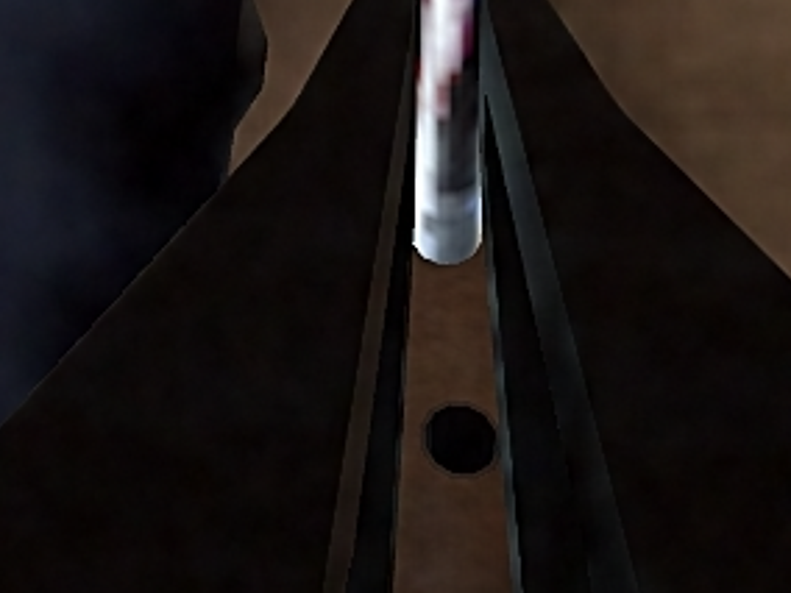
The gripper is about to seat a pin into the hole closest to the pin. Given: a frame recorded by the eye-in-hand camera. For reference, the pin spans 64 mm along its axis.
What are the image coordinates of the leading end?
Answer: [446, 243]
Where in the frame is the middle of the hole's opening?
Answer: [460, 438]
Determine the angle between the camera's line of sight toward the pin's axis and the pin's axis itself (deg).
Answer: 45
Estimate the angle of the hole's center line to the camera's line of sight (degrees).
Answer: 42
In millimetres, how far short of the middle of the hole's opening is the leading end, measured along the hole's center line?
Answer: 22.7 mm
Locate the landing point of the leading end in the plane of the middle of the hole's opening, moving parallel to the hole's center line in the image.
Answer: [432, 420]
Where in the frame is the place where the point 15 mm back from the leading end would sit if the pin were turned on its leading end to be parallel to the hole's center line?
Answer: [456, 119]
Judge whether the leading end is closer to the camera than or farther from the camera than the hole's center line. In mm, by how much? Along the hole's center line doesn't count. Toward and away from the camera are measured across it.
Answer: 1.6 mm farther
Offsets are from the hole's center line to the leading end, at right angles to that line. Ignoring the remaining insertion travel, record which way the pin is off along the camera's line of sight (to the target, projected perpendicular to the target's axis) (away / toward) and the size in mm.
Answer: Away, 1.6 mm
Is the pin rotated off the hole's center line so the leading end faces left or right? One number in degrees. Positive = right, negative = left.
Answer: 4
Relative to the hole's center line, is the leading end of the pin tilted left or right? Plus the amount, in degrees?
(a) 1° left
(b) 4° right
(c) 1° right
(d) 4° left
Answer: b
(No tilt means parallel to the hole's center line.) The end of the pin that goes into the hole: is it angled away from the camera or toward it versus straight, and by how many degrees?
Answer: Away from the camera, 4°
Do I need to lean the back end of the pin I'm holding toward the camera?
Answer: No.
